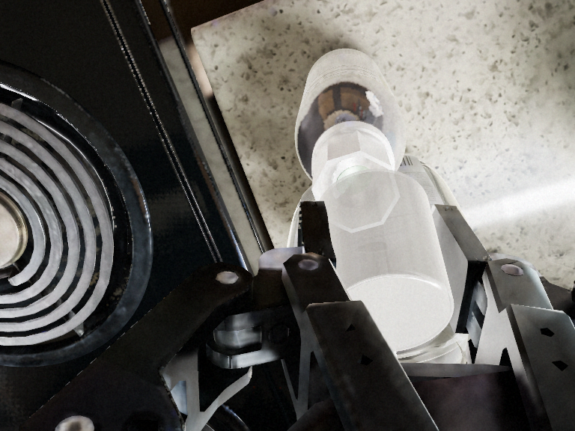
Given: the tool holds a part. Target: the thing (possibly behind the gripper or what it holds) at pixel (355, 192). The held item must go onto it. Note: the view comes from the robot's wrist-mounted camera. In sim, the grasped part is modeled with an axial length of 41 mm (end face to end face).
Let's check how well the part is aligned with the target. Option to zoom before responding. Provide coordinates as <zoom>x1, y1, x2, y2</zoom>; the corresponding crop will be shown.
<zoom>270, 120, 510, 360</zoom>
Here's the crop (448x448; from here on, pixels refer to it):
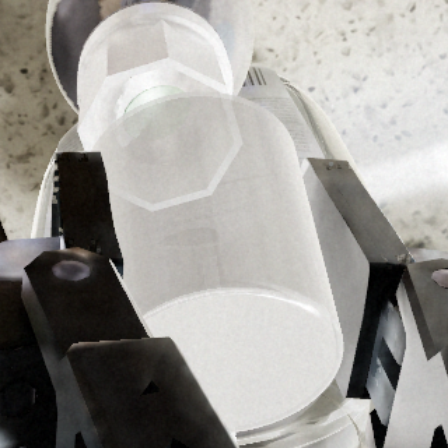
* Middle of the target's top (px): [159, 136]
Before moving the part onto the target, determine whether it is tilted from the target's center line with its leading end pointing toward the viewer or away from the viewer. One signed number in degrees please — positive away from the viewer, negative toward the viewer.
-19
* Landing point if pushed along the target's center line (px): [184, 143]
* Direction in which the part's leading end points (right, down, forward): [-0.01, -0.66, 0.75]
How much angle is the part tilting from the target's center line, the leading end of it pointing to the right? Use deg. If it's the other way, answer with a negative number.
-1
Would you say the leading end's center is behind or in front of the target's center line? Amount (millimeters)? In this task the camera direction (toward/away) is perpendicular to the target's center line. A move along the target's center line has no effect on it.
Behind, 2 mm
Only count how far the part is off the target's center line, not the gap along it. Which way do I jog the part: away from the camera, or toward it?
toward
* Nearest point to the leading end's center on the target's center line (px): [163, 168]
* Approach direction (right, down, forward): [0.07, -0.38, 0.92]
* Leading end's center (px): [189, 175]
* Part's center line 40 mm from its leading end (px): [223, 362]
